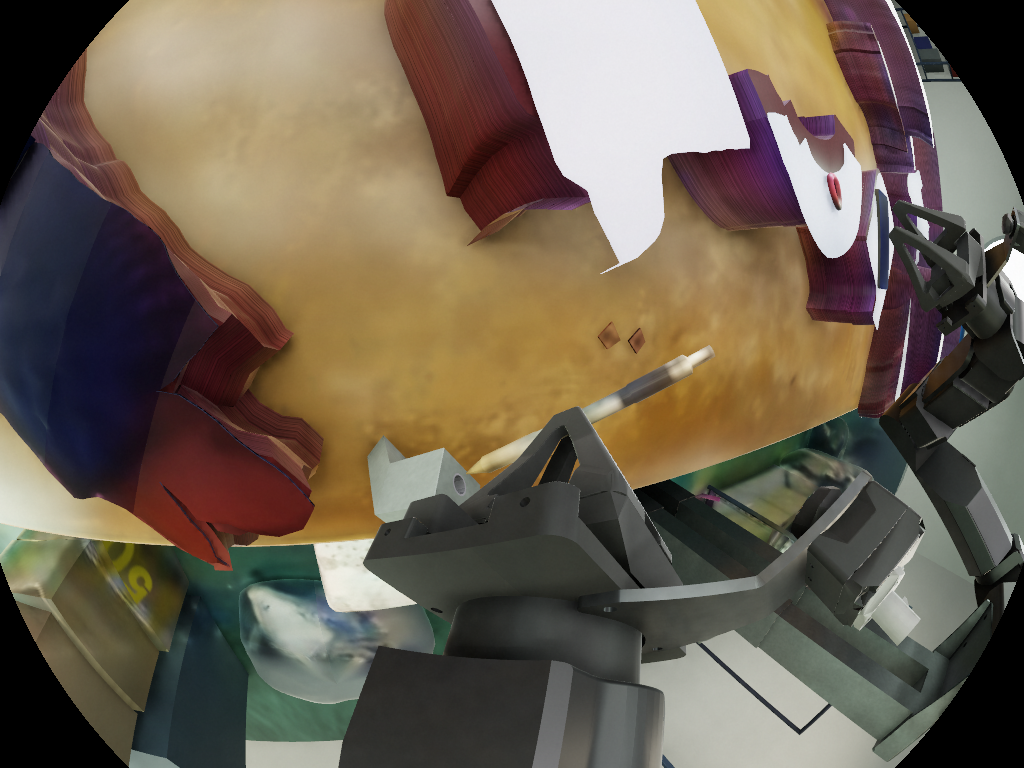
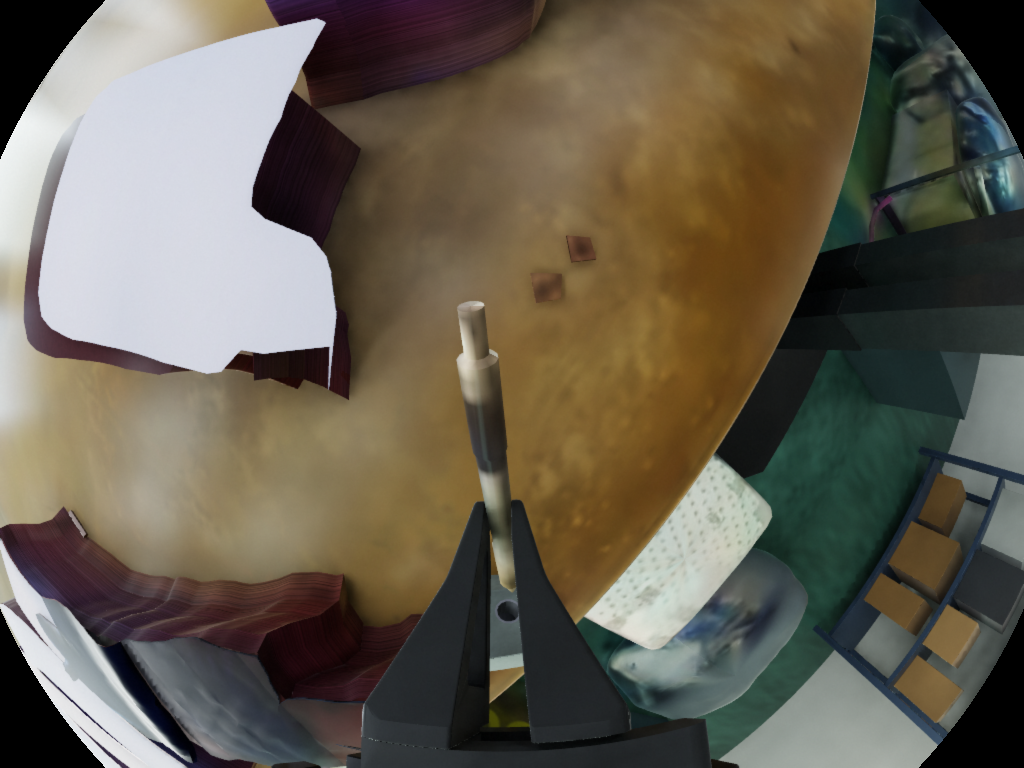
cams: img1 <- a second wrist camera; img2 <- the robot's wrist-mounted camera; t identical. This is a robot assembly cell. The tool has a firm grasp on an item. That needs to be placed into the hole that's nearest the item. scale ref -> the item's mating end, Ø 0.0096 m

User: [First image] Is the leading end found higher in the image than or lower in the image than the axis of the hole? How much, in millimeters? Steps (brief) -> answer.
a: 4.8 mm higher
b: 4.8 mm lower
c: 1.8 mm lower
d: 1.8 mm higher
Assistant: Leading end at (466, 473), hole at (459, 484)
Gap along the axis ≈ 0.8 mm
Pushed straight in, it lands at (465, 473)
Its miss has a component of 9.1 px toward the top of the picture
Scale that way ≈ 1.88 px/mm
Offset = 9.1 / 1.88 = 4.8 mm
Answer: a
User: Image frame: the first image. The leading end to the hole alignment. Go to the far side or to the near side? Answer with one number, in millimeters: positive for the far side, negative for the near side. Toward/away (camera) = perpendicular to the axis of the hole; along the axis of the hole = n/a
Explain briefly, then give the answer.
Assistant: The first image: leading end at (466, 473), hole at (459, 484)
The second image: leading end at (512, 591), hole at (508, 611)
Let g be the gap along the axis, d the offset away from the first image's camera, and s the offset downward in the first image
s ≈ -4.9 mm
In the first image it looks 5.2 mm out along the axis: 0.86 g + 0.51 d + 0.01 s = 5.2
In the second image it looks 9.8 mm out along the axis: 0.31 g + 0.84 d - 0.45 s = 9.8
Solving: g = 0.9 mm, d = 8.7 mm
Answer: -8.7
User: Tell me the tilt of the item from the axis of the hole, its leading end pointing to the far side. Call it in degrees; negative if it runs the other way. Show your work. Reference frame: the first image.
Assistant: If it were straight, the item would be seen about 61° from end-on
It's seen about 59° from end-on
Its back end leans 61 - 59 = 2° to the near side, so its leading end points to the far side
Answer: 2
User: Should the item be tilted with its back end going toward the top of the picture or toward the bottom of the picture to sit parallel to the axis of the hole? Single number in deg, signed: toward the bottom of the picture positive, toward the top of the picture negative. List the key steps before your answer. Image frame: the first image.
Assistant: Leading end at (466, 473)
50 mm back along its center line: (546, 436)
If it were straight, that would be at (553, 449)
The difference has a component of 14.4 px toward the top of the picture
At about 2.03 px/mm, that's 14.4 / 2.03 = 7.1 mm
Its back end leans asin(7.1 / 50) = 8° that way, so its leading end points toward the bottom of the picture
Answer: 8
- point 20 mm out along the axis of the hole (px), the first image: (493, 476)
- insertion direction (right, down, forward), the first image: [-0.89, 0.32, 0.32]
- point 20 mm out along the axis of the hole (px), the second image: (511, 596)
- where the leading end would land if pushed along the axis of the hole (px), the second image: (512, 591)
